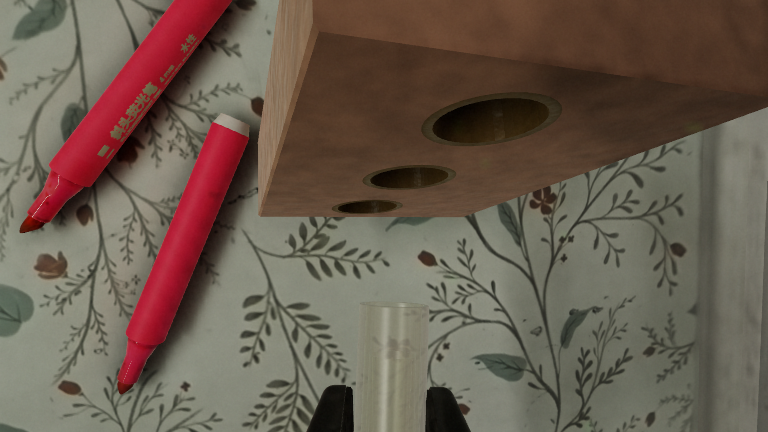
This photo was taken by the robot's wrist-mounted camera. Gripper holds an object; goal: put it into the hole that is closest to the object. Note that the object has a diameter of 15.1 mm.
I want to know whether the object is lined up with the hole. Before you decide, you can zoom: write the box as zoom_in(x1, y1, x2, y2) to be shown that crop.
zoom_in(130, 52, 510, 432)
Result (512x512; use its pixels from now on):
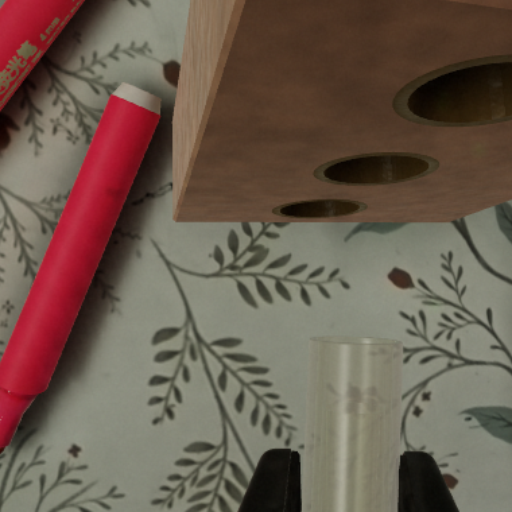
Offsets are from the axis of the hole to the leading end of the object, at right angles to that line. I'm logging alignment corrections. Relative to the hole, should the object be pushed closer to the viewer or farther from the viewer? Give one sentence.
It should be pushed farther from the viewer.
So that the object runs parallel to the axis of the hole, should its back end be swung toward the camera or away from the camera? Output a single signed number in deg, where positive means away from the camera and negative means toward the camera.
-2
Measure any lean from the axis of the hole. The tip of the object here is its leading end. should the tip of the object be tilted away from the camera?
yes
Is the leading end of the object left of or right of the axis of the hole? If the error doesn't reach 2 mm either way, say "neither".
left
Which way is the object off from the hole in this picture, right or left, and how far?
Left, 5 mm
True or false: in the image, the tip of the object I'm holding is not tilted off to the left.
True
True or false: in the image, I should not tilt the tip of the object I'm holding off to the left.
False
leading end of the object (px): [356, 339]
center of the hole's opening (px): [376, 170]
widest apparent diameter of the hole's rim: 105 px
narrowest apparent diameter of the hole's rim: 27 px
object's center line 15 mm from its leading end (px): [352, 436]
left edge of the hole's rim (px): [323, 174]
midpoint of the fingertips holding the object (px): [348, 483]
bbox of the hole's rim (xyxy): [323, 155, 429, 183]
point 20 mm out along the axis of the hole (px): [384, 286]
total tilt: 6°
